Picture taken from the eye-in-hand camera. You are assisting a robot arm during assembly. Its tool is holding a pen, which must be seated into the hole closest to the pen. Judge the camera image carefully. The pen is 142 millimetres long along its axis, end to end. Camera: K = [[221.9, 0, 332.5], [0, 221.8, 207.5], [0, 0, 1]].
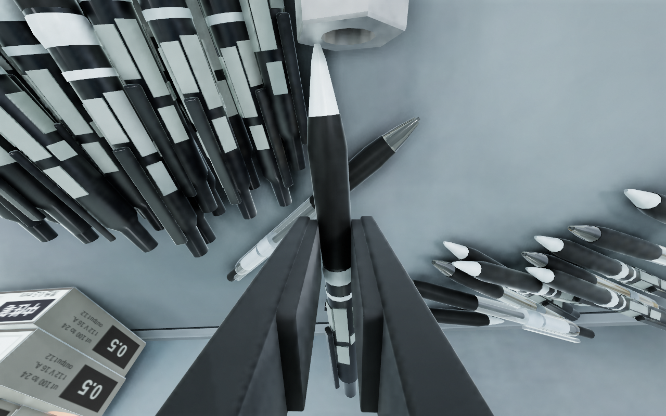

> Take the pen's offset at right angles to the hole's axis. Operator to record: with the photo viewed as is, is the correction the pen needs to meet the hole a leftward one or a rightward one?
Rightward
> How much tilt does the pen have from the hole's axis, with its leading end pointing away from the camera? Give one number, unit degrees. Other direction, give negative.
-2
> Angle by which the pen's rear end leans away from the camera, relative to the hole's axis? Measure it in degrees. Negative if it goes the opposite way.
2
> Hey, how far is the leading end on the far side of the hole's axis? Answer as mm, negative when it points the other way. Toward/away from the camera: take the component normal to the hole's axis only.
2.2
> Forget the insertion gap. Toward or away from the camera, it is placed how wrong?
Too far away from the camera
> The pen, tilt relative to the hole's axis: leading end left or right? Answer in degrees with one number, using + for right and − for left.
-4
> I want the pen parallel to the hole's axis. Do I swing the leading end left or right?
right
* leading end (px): [317, 44]
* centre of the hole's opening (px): [348, 37]
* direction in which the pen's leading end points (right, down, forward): [-0.09, -0.90, -0.42]
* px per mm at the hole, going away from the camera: 1.4
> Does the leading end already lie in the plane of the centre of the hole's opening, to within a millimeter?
yes
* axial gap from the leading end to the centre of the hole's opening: 0.6 mm
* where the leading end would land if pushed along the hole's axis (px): [316, 41]
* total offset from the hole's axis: 7.3 mm
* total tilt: 4 deg
